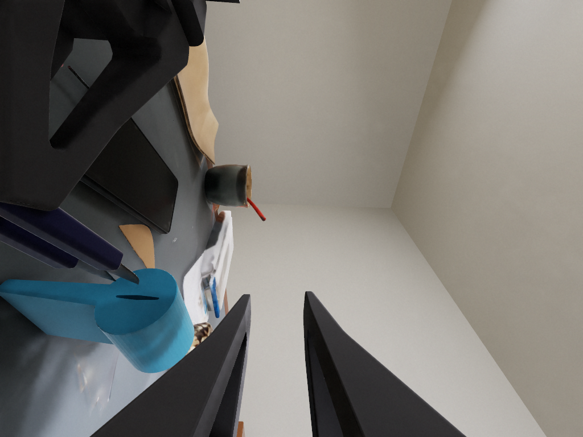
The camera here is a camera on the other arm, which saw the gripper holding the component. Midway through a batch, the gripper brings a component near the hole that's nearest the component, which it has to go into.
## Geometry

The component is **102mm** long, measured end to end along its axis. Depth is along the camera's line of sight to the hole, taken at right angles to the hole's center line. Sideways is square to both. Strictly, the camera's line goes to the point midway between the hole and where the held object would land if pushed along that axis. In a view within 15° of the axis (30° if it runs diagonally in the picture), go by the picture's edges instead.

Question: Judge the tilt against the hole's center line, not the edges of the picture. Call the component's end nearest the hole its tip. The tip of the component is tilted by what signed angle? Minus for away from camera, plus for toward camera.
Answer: -17°
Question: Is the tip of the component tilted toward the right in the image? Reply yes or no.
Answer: yes
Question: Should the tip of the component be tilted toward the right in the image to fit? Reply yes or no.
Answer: no
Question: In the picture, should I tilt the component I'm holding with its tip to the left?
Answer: Yes
